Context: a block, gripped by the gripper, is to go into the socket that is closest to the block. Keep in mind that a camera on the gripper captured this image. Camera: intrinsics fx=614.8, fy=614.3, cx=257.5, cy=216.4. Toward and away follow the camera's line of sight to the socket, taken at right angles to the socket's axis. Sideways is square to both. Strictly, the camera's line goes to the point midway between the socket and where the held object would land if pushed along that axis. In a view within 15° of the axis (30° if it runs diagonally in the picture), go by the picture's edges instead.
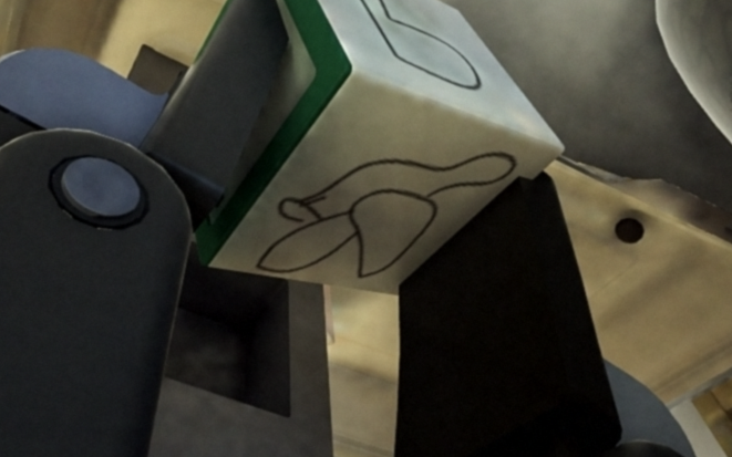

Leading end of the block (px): [283, 201]
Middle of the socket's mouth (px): [203, 309]
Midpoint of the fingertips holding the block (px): [360, 133]
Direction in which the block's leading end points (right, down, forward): [-0.48, 0.64, 0.60]
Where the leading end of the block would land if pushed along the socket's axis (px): [208, 311]
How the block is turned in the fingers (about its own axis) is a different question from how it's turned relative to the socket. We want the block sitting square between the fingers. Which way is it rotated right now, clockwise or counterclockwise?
Right now it's rotated counterclockwise, by 26°.
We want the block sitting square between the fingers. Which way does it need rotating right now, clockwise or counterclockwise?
It needs rotating clockwise, by 26°.
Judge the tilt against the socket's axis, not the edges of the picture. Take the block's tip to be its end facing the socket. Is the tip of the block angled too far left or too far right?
Too far left
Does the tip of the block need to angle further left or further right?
Further right
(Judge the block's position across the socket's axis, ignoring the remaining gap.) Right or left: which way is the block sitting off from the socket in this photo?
right
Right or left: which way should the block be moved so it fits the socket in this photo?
left
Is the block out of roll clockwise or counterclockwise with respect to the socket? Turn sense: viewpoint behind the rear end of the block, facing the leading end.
Counterclockwise
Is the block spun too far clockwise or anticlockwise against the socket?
anticlockwise
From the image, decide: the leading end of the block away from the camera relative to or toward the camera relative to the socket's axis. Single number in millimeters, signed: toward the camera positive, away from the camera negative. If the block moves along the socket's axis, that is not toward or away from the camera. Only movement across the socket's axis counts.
-0.3
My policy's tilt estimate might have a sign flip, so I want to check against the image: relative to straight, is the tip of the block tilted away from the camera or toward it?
The tip is tilted away from the camera.
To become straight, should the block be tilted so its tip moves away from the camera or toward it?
It should be tilted so its tip moves toward the camera.
